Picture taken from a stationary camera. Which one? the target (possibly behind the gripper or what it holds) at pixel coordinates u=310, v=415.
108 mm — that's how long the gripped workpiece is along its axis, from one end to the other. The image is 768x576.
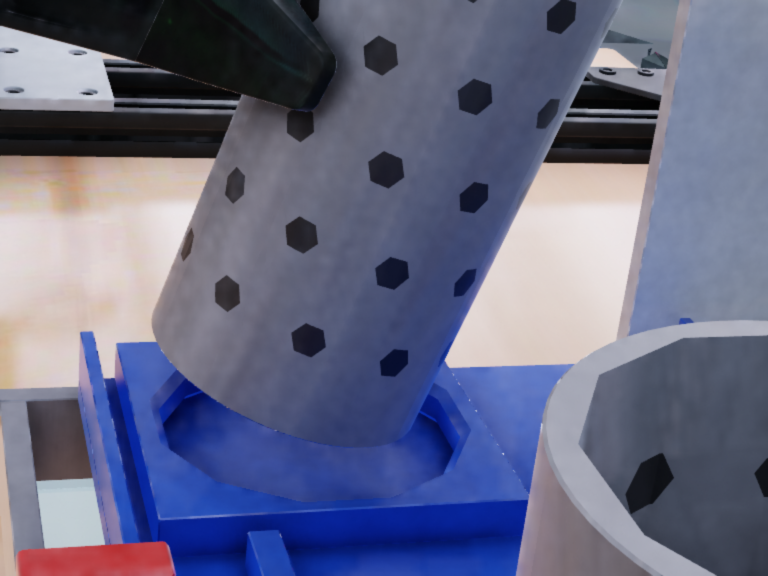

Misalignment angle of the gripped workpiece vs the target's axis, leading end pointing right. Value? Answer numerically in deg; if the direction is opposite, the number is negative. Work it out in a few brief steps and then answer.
Leading end at (284, 364)
50 mm back along its center line: (381, 151)
If it were straight, that would be at (305, 134)
The difference has a component of 76.9 px right
At about 5.18 px/mm, that's 76.9 / 5.18 = 14.8 mm
Its tail end leans asin(14.8 / 50) = 17° that way, so its leading end points left
So: -17
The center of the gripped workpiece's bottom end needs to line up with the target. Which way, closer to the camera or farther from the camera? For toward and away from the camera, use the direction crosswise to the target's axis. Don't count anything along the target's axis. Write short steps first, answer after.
Leading end at (284, 364), target at (310, 415)
Gap along the axis ≈ 13.5 mm
Pushed straight in, it lands at (279, 421)
Its miss has a component of 8.9 px closer to the camera
Scale that way ≈ 2.34 px/mm
Offset = 8.9 / 2.34 = 3.8 mm
So: farther
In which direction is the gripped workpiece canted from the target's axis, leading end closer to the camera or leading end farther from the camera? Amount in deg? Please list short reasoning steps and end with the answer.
If it were straight, the gripped workpiece would be seen about 63° from end-on
It's seen about 65° from end-on
Its tail end leans 65 - 63 = 2° farther from the camera, so its leading end points closer to the camera
So: closer, 2°
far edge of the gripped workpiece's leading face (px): (290, 306)
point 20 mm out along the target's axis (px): (319, 330)
